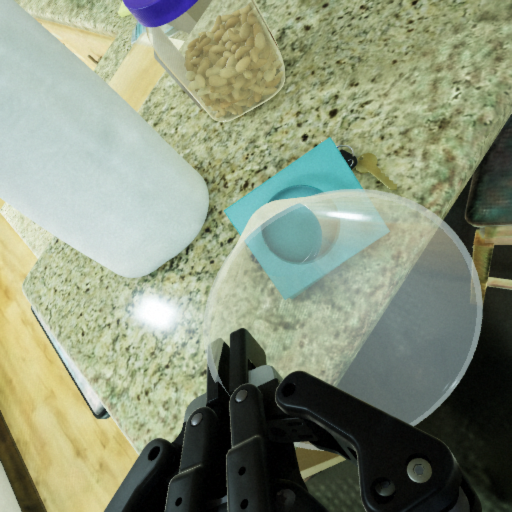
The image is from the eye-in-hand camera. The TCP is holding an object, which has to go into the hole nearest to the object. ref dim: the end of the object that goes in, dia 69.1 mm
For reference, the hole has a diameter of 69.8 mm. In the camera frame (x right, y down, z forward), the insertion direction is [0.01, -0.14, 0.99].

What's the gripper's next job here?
Swing the object's rear end 4° left and 6° up in the image, pivoting on its leading end. Shift the object 15.8 mm right and 10.9 mm up in the image. Then guide it straight in.
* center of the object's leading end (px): (282, 238)
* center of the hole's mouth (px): (300, 225)
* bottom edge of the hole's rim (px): (299, 264)
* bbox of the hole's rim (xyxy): [260, 184, 340, 264]
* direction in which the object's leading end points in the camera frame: [-0.06, -0.24, 0.97]
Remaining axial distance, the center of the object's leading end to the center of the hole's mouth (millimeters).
Unclear from nearly end-on: probably 0 to 9 mm. A look from the side would help.
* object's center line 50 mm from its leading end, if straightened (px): (286, 244)
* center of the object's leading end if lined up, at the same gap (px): (301, 225)
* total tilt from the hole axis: 7°
